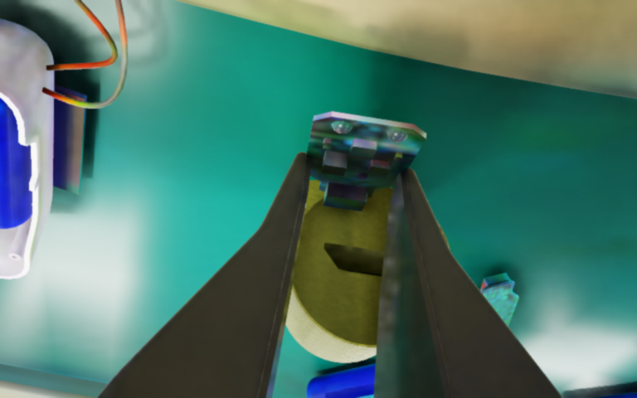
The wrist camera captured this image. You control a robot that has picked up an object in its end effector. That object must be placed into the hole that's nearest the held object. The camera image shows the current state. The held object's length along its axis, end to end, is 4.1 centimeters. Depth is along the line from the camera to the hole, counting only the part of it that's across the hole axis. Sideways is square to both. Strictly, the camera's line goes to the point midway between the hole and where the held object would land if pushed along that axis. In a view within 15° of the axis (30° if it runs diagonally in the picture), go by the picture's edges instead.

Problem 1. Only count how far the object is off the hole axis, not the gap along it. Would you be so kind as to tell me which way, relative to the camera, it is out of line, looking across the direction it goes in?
Away from the camera
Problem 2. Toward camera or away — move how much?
9.1 mm toward the camera.
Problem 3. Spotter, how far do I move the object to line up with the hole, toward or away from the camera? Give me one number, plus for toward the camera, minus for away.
+9.1 mm
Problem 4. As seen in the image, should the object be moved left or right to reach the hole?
Right
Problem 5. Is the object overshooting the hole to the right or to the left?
left
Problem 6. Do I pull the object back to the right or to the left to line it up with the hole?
right
